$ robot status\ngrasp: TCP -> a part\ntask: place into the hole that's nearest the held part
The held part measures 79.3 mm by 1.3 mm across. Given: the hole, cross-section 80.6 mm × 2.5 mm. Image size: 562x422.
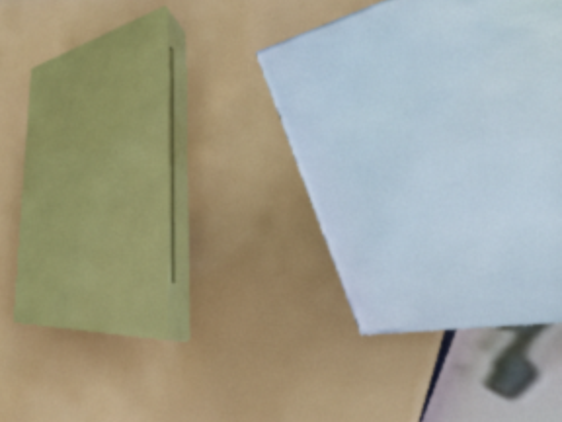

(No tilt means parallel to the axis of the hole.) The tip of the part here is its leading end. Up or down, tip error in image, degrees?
Down 7°
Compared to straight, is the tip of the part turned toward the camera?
Yes
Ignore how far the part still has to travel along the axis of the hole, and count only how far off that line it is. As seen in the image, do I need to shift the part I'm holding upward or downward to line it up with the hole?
upward
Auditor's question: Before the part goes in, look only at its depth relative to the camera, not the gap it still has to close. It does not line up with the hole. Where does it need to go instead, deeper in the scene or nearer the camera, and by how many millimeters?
Deeper in the scene, 5 mm
